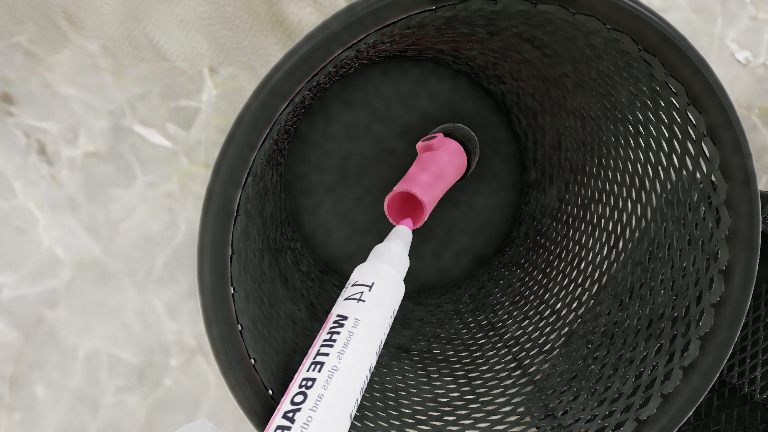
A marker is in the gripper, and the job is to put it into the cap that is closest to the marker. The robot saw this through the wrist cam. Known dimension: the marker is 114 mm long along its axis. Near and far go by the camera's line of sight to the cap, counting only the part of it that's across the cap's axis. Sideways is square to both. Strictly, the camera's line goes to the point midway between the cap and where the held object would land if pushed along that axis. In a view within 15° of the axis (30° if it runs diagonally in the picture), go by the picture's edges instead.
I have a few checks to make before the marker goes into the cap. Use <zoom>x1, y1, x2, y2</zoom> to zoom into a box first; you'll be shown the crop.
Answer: <zoom>310, 150, 480, 320</zoom>
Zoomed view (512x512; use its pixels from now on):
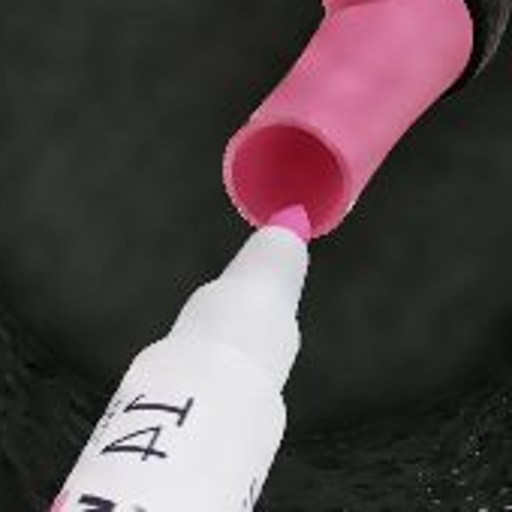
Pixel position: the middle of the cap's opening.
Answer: (287, 179)
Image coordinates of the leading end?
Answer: (299, 208)
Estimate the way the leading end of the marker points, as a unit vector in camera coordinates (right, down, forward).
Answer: [0.29, -0.52, 0.81]
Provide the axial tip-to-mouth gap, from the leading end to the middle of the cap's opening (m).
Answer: 0.0029 m
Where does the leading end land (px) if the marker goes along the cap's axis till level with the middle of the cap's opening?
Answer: (310, 193)
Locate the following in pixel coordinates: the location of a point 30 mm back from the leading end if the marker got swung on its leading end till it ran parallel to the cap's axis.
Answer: (151, 412)
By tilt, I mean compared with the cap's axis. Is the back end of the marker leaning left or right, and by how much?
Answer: Right, 6°
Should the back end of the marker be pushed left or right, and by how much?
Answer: Left, 6°
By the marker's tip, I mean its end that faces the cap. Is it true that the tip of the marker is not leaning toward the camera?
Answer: No
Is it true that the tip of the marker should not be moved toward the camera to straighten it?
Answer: Yes
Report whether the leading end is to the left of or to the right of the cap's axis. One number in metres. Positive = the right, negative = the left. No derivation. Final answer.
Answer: 0.0021
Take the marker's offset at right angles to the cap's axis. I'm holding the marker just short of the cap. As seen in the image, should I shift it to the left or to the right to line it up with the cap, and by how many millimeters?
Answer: To the left, 2.1 mm
